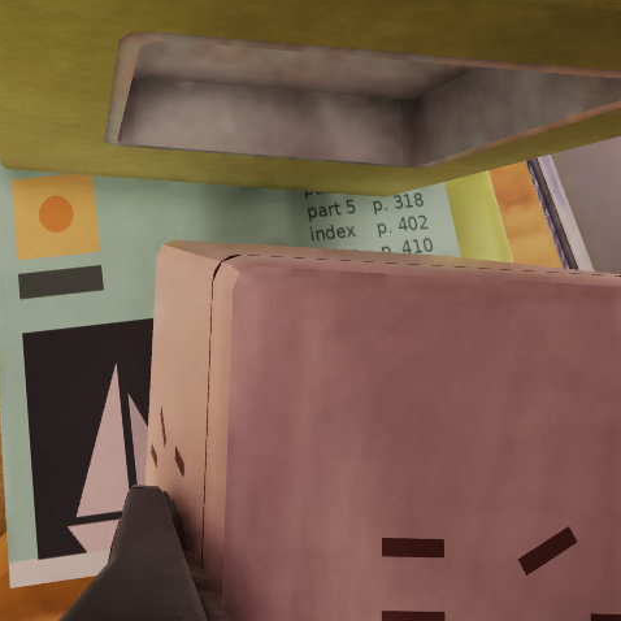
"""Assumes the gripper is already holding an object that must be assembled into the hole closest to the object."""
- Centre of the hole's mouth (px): [320, 121]
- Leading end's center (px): [370, 255]
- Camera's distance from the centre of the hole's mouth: 11.2 cm
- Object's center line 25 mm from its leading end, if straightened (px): [374, 428]

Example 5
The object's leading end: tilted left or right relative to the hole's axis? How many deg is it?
1° right

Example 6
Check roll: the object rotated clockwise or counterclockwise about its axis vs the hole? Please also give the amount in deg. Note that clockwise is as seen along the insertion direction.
2° clockwise

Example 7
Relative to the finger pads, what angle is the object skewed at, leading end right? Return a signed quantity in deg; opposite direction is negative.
1

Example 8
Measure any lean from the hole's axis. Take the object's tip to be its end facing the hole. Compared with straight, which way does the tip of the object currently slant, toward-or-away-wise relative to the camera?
Toward the camera

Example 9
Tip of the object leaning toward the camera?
Yes
